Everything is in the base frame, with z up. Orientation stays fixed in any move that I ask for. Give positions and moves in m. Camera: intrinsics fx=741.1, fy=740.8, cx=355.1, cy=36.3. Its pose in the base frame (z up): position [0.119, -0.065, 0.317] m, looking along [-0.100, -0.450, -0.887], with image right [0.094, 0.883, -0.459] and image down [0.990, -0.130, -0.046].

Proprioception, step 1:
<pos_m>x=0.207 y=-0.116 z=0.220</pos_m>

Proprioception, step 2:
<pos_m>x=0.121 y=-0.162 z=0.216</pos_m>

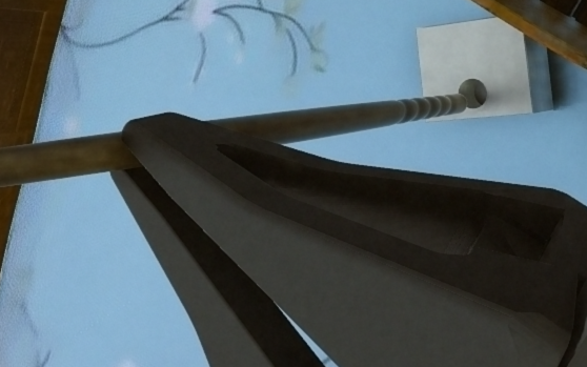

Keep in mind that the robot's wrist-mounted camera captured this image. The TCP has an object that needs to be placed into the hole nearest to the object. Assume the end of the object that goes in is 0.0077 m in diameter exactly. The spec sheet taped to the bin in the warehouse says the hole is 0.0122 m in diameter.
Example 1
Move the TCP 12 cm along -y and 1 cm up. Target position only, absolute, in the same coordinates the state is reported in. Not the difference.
x=0.121 y=-0.282 z=0.226
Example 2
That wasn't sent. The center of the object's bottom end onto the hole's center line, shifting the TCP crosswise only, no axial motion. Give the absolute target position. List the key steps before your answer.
Now at x=0.121 y=-0.162 z=0.216
Move by x=-0.003 y=0.002 z=0.000
x: 0.121 - 0.003 = 0.118
y: -0.162 + 0.002 = -0.160
z: 0.216 + 0.000 = 0.216
=> x=0.118 y=-0.160 z=0.216
